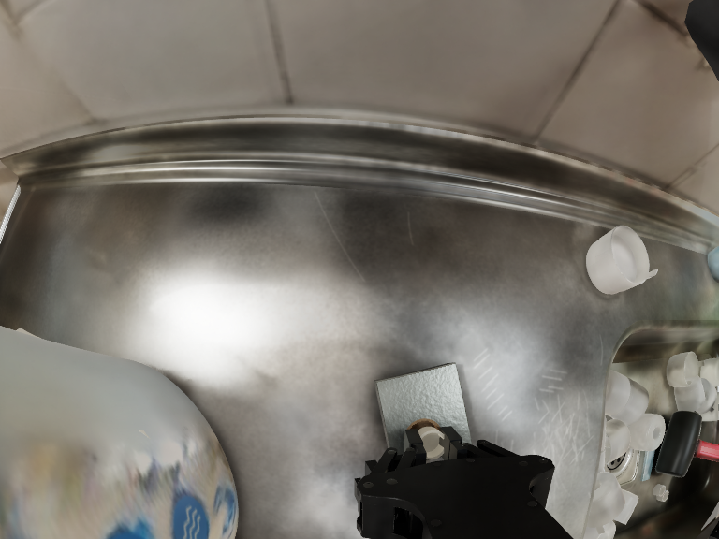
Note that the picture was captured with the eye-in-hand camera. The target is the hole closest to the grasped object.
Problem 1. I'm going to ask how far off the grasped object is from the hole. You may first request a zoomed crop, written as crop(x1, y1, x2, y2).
crop(370, 400, 470, 500)
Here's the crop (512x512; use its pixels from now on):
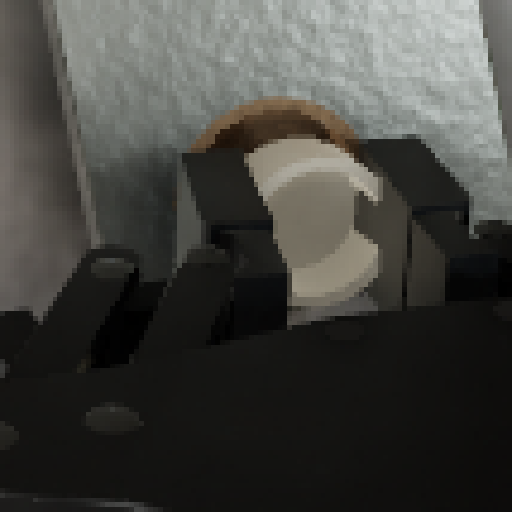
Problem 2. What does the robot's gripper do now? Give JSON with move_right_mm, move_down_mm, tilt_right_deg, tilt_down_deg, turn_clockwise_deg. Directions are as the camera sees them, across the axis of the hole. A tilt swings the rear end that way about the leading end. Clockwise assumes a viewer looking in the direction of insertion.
{"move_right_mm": -1.8, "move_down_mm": -1.8, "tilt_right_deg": 0, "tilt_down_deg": -1, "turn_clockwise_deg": 0}
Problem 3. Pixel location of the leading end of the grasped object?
[291, 207]
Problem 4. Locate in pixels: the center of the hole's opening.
[274, 193]
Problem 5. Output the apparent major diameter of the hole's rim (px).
173 px
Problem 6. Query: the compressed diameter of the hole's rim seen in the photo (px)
157 px
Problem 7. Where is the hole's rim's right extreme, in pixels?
[359, 186]
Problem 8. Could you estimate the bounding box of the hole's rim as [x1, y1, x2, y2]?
[188, 110, 359, 273]
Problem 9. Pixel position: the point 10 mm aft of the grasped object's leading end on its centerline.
[310, 225]
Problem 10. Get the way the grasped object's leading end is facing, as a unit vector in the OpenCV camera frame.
[-0.02, 0.30, 0.95]
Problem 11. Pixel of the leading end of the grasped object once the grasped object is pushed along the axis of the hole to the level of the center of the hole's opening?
[289, 205]
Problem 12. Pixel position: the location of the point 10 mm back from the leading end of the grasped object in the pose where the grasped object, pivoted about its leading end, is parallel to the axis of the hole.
[310, 224]
